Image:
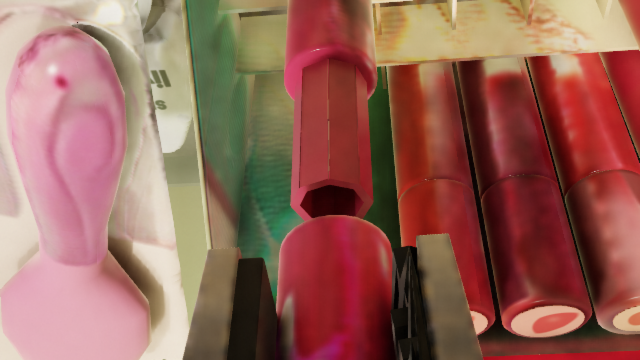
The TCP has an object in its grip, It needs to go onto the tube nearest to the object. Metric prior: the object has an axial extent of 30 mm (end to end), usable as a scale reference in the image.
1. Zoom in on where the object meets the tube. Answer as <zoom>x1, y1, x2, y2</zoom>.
<zoom>170, 100, 430, 360</zoom>
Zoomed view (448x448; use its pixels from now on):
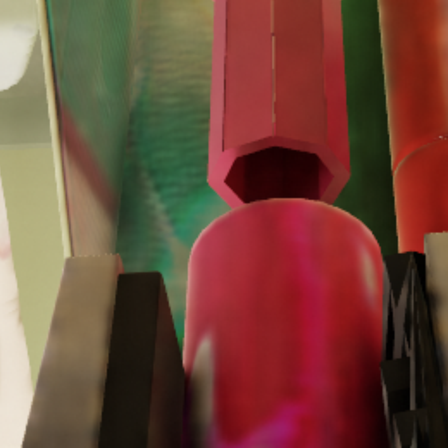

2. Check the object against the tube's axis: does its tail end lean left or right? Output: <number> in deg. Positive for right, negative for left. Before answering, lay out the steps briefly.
Leading end at (285, 264)
10 mm back along its center line: (287, 354)
If it were straight, that would be at (286, 368)
The difference has a component of 1.1 px right
At about 12.19 px/mm, that's 1.1 / 12.19 = 0.1 mm
Its tail end leans asin(0.1 / 10) = 1° that way, so its leading end points left
Answer: 1

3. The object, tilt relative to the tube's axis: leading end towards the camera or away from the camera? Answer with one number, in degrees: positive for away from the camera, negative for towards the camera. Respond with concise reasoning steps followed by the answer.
Leading end at (285, 264)
10 mm back along its center line: (287, 354)
If it were straight, that would be at (286, 368)
The difference has a component of 11.2 px towards the camera
At about 5.53 px/mm, that's 11.2 / 5.53 = 2.0 mm
Its tail end leans asin(2.0 / 10) = 12° that way, so its leading end points away from the camera
Answer: 12

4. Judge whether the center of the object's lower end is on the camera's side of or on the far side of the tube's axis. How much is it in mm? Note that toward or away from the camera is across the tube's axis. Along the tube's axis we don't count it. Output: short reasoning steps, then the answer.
Leading end at (285, 264), tube at (278, 179)
Gap along the axis ≈ 7.7 mm
Pushed straight on, it lands at (284, 192)
Its miss has a component of 13.1 px away from the camera
Scale that way ≈ 6.3 px/mm
Offset = 13.1 / 6.3 = 2.1 mm
Answer: 2.1 mm to the far side

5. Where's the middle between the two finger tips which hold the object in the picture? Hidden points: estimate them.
(282, 341)

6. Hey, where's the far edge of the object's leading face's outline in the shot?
(286, 327)

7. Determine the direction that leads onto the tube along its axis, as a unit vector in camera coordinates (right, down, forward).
[0.00, -0.79, 0.61]

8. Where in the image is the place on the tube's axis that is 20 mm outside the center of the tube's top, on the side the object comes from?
(280, 383)
